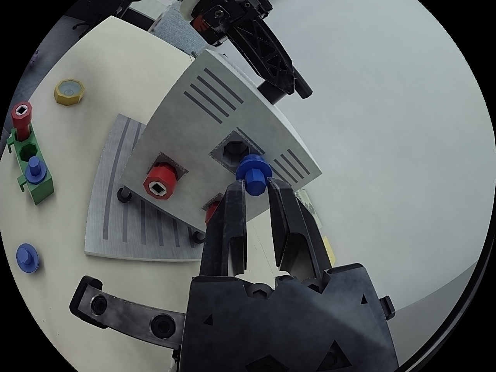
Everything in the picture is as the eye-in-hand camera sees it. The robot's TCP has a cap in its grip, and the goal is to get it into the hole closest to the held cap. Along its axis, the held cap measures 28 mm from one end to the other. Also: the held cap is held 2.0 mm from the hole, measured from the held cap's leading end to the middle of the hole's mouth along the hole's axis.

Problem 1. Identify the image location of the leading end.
(252, 164)
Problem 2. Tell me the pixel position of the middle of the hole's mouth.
(235, 153)
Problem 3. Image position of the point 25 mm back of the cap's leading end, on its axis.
(255, 185)
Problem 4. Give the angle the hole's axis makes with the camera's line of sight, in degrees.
31°
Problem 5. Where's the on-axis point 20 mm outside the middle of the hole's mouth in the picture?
(235, 171)
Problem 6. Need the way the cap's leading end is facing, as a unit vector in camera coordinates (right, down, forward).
[-0.05, -0.58, 0.81]
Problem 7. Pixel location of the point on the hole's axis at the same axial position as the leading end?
(235, 155)
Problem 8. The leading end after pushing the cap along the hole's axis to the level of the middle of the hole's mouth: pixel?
(252, 162)
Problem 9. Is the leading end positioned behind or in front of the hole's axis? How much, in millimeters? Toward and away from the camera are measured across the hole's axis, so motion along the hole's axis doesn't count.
Behind, 8.0 mm
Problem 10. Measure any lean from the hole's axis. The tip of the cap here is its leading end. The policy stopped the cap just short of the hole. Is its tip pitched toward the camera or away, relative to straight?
Its tip is pitched away from the camera.
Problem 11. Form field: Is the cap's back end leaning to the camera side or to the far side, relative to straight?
The back end leans 6° to the camera side.
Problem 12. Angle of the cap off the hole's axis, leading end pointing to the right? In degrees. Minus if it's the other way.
-1
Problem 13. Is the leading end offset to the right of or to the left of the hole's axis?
Right
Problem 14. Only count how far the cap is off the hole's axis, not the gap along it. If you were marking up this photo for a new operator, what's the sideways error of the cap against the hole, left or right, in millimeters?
Right, 11.0 mm
